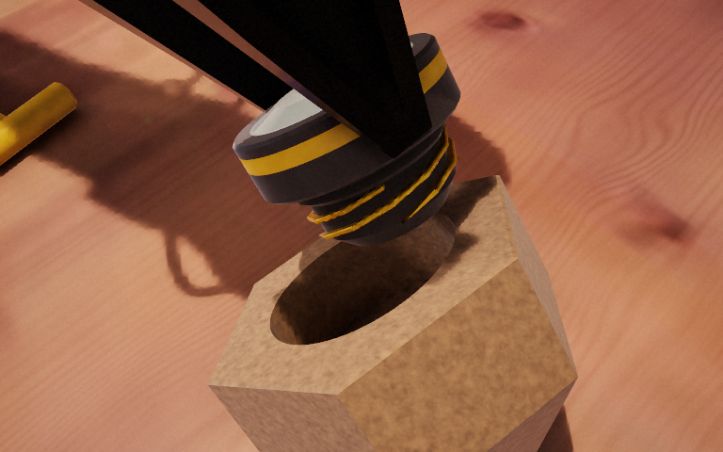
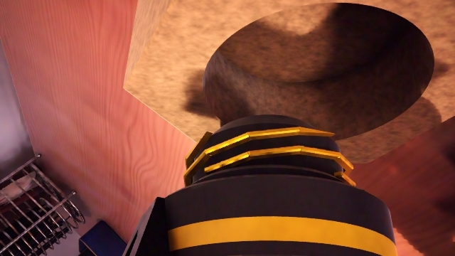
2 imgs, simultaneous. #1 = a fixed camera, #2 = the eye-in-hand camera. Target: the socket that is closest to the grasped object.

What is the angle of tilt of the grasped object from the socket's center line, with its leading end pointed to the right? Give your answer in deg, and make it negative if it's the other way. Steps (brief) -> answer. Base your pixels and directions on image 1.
Leading end at (398, 213)
20 mm back along its center line: (360, 144)
If it were straight, that would be at (358, 144)
The difference has a component of 1.8 px to the right
At about 4.24 px/mm, that's 1.8 / 4.24 = 0.4 mm
Its back end leans asin(0.4 / 20) = 1° that way, so its leading end points to the left
Answer: -1
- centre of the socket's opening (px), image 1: (359, 272)
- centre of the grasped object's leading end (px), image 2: (266, 143)
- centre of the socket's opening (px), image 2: (313, 88)
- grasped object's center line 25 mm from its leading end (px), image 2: (268, 243)
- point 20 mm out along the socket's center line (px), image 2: (322, 164)
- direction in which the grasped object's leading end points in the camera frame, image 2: [0.03, -0.86, 0.51]
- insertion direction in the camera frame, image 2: [0.01, -0.85, 0.53]
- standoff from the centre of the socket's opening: 8.5 mm
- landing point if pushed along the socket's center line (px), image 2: (265, 115)
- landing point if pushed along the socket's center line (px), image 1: (414, 241)
